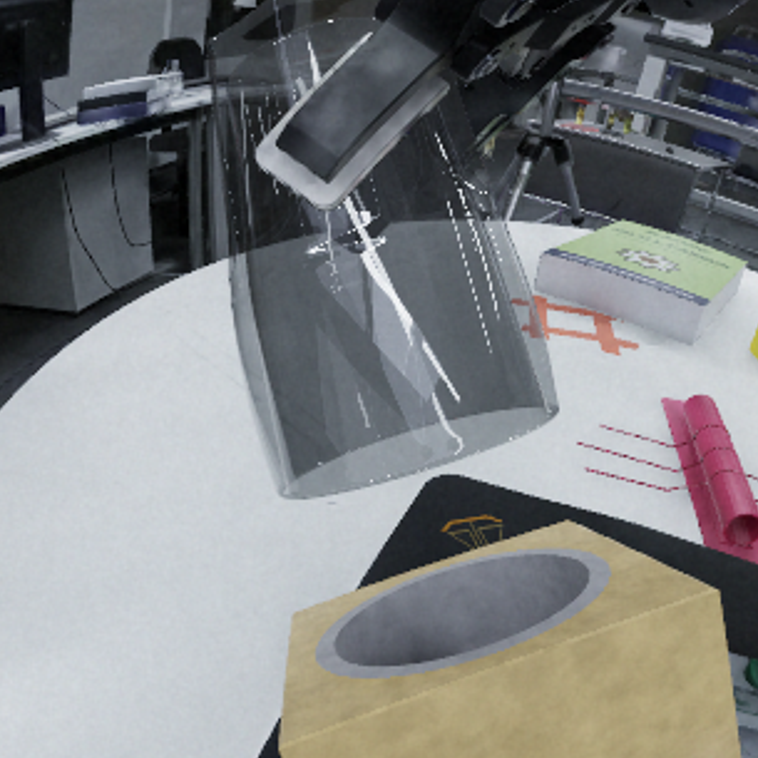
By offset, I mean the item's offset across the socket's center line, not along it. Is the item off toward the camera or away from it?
toward

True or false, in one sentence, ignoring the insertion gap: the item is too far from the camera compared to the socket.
False, it is not too far from the camera.

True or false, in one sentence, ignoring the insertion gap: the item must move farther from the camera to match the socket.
True, it must move farther from the camera.

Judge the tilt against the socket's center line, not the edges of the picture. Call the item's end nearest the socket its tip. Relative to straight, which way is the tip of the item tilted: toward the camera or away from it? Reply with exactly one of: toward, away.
away
